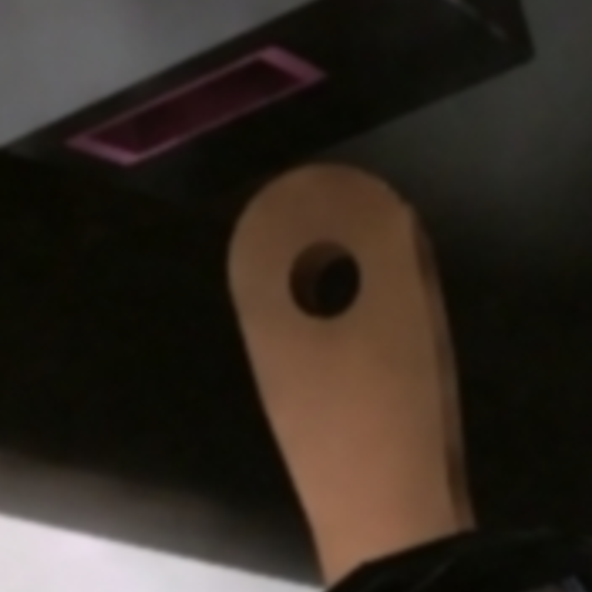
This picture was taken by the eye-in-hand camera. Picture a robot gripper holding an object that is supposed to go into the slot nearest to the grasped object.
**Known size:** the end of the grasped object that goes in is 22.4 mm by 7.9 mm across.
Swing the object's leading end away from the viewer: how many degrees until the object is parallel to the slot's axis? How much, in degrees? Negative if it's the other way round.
-1
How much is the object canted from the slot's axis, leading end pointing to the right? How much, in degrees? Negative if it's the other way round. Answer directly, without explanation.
0
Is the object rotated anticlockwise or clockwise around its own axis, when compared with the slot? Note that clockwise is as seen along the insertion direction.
Clockwise
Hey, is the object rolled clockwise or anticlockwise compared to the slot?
Clockwise
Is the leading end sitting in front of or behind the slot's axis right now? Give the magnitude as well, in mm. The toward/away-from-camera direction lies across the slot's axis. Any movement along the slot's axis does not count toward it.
4 mm behind
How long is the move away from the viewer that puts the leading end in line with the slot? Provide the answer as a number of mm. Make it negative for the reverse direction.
-4
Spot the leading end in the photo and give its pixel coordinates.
(309,176)
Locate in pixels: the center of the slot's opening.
(195,109)
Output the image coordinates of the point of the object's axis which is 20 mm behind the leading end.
(350,340)
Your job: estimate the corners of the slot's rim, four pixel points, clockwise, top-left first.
(84,137), (259,56), (306,81), (138,155)
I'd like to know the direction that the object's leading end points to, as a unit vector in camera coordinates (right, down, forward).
[-0.26, -0.96, 0.13]
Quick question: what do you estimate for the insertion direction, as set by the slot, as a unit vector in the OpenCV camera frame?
[-0.26, -0.96, 0.11]
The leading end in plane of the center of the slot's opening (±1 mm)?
No
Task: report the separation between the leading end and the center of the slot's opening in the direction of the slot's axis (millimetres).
9
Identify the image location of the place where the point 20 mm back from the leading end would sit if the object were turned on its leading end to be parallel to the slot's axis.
(351,340)
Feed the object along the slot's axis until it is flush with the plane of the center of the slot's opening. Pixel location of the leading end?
(291,104)
